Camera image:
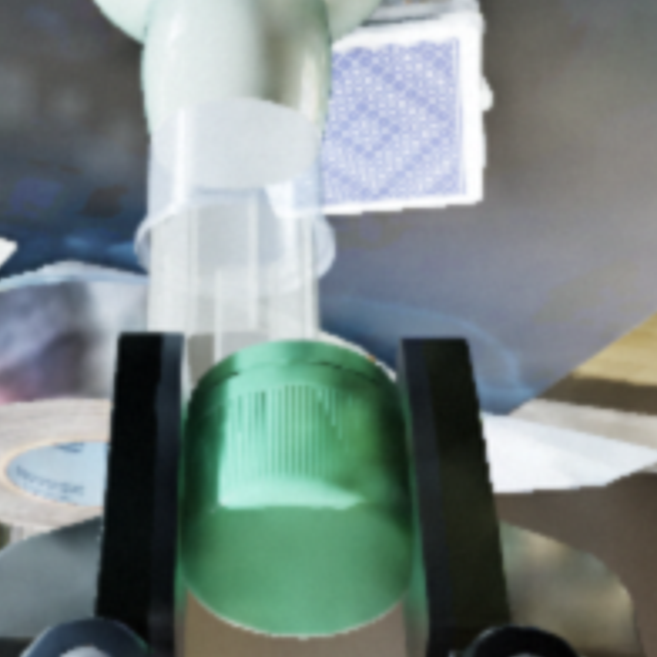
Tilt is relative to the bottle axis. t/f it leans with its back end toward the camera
true

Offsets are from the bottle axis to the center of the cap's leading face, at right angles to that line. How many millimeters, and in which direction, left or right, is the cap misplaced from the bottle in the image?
7.0 mm, right

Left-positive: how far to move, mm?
7.0 mm

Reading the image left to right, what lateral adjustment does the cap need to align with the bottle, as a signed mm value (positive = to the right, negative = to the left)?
-7.0 mm
